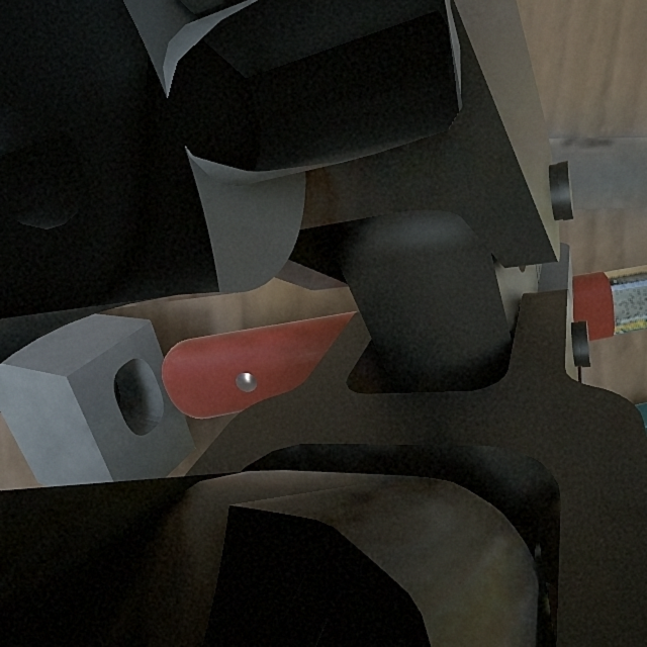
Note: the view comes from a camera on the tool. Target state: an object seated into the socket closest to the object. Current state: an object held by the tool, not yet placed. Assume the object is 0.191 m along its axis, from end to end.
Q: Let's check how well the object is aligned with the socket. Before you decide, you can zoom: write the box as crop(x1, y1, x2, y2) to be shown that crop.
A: crop(30, 230, 320, 520)
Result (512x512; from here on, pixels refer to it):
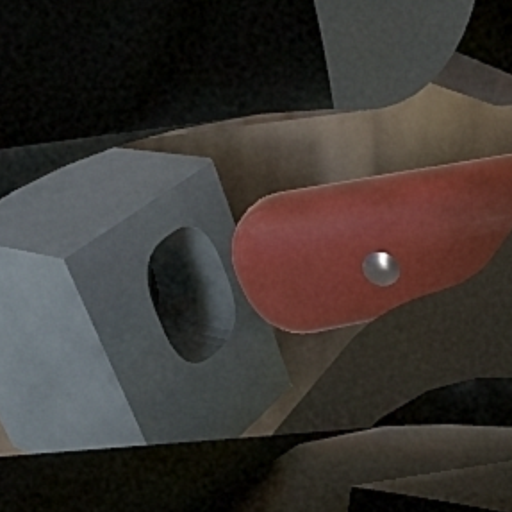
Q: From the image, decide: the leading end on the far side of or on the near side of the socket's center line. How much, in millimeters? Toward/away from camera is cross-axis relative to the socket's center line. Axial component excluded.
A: 2.6 mm to the near side
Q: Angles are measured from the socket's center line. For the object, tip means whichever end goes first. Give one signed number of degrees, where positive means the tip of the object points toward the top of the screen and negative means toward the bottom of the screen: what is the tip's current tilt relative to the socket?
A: -19
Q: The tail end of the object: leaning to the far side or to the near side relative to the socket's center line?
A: Far side
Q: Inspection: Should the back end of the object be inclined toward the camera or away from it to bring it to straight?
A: The back end should be inclined 14° toward the camera.
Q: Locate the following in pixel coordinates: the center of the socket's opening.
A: x=193, y=295
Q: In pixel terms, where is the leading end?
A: x=244, y=272
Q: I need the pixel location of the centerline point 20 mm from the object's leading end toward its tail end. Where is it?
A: x=401, y=244
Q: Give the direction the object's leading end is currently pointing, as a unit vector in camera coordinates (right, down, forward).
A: [-0.96, 0.18, 0.22]
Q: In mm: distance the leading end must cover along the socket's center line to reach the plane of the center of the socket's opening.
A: 10.3 mm
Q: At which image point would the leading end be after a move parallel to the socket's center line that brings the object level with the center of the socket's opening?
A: x=185, y=261
